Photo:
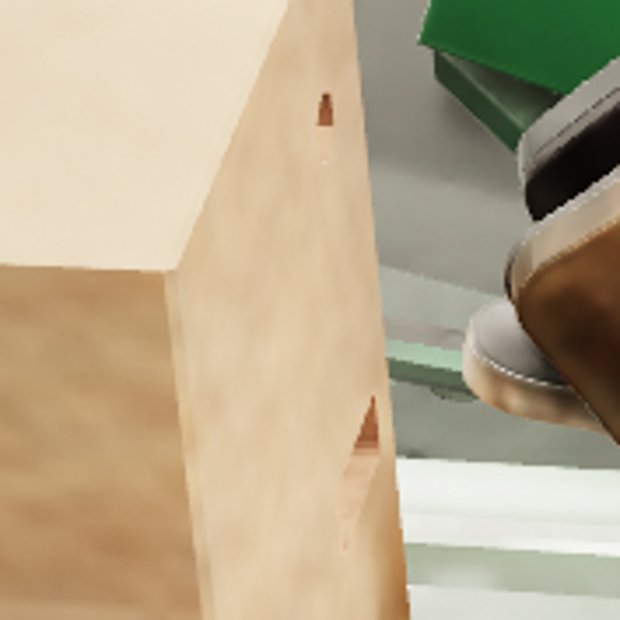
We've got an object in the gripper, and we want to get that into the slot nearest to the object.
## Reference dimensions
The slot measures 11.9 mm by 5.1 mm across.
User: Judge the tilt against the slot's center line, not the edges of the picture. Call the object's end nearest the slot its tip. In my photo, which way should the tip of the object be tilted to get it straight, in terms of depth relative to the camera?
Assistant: Away from the camera
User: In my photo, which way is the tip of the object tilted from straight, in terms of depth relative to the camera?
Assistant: Toward the camera
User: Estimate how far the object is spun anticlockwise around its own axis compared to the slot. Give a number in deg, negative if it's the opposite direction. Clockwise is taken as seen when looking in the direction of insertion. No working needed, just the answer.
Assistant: -1.2
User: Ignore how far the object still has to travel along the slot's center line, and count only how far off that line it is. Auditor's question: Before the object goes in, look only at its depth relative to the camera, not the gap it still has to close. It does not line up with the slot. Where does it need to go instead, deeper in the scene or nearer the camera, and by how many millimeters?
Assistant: Deeper in the scene, 2.3 mm
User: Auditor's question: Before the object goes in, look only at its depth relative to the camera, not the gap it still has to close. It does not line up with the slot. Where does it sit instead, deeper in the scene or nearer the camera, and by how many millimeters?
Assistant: Nearer the camera, 2.3 mm
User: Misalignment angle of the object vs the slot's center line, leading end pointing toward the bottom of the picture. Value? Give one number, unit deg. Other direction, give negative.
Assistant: -8.0
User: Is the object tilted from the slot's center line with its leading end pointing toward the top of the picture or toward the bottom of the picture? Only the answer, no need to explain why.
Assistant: Up
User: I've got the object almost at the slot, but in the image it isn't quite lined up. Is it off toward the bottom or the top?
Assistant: top
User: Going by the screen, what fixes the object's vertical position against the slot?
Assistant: Bring it lower
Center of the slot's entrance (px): (359, 472)
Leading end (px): (465, 347)
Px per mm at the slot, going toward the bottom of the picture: 15.2
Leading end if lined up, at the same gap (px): (466, 478)
